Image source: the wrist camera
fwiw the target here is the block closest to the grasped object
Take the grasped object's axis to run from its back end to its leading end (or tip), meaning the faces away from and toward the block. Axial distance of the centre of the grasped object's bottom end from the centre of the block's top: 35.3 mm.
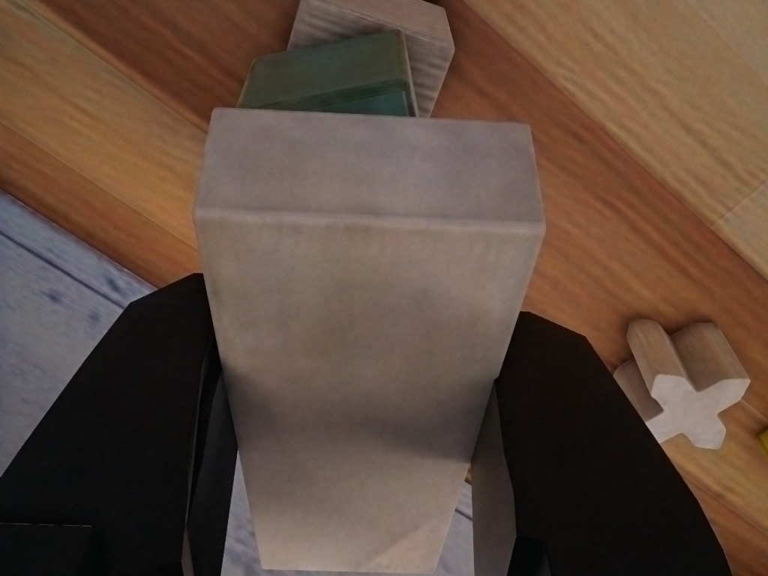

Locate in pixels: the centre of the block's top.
[339, 182]
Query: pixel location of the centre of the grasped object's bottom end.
[358, 365]
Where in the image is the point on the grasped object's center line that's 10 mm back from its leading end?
[356, 431]
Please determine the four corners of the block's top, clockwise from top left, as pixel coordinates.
[226, 114], [409, 77], [441, 243], [278, 272]
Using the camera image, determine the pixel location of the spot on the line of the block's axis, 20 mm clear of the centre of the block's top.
[334, 243]
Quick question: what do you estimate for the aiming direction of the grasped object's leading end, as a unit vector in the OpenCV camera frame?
[0.01, -0.80, 0.60]
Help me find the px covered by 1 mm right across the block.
6.0
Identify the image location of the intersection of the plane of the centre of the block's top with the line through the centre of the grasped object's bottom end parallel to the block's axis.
[361, 236]
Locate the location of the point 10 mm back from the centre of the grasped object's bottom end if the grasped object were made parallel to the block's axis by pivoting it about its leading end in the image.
[356, 415]
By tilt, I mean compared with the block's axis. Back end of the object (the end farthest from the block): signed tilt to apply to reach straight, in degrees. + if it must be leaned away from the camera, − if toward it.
-19°
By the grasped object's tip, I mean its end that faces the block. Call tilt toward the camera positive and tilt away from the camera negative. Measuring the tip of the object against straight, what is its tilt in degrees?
+19°
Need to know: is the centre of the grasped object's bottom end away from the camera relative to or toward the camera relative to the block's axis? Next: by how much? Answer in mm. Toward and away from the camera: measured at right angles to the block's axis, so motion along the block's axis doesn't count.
Away, 10 mm
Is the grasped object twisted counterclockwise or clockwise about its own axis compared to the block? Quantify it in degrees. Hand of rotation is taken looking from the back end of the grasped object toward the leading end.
Clockwise, 15°
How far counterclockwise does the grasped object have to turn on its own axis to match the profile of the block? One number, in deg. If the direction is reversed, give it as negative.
15
